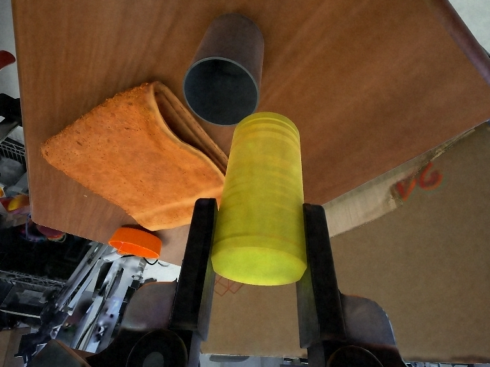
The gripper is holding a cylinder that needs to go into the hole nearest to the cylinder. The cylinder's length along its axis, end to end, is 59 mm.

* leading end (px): (266, 139)
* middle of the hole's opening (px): (220, 96)
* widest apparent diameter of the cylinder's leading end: 66 px
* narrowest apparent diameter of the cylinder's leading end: 51 px
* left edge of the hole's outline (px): (184, 88)
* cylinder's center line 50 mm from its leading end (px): (259, 241)
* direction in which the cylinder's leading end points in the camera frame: [0.10, -0.77, 0.63]
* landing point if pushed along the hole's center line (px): (269, 90)
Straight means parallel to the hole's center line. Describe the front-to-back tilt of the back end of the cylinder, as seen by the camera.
Leaning toward the camera
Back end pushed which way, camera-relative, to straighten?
Away from the camera.
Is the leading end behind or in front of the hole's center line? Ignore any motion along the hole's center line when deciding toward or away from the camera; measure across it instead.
in front
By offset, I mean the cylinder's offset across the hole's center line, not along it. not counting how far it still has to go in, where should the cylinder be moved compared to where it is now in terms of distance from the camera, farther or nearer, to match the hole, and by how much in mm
farther, 9 mm
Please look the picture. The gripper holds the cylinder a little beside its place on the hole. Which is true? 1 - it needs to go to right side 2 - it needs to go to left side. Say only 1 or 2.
2
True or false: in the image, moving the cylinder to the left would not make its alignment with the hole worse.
True
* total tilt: 2°
